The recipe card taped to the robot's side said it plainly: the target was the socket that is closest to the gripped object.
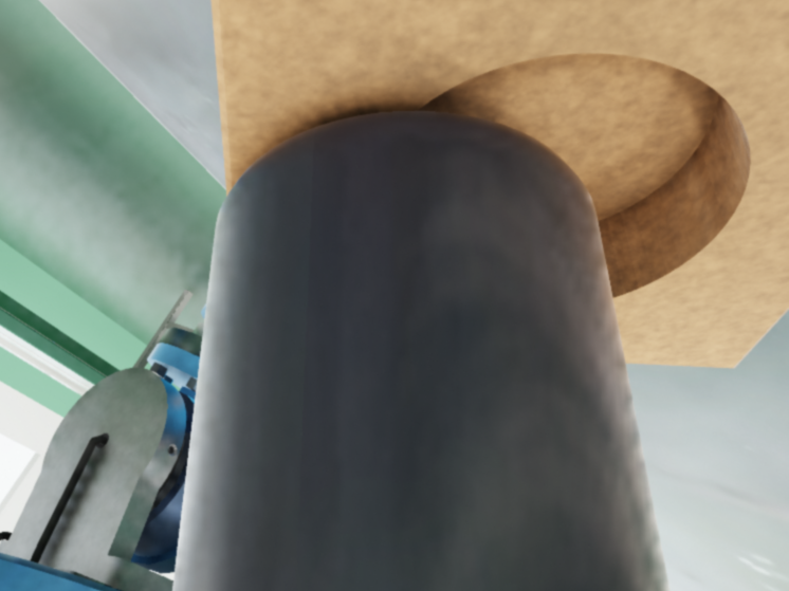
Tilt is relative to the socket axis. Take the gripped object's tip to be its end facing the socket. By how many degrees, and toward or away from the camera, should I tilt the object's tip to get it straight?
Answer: 5 degrees, away from the camera.
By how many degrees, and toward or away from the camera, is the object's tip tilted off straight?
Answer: 5 degrees, toward the camera.
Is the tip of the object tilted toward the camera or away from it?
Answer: toward
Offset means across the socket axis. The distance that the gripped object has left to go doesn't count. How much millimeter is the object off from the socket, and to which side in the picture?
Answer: 23.8 mm to the left
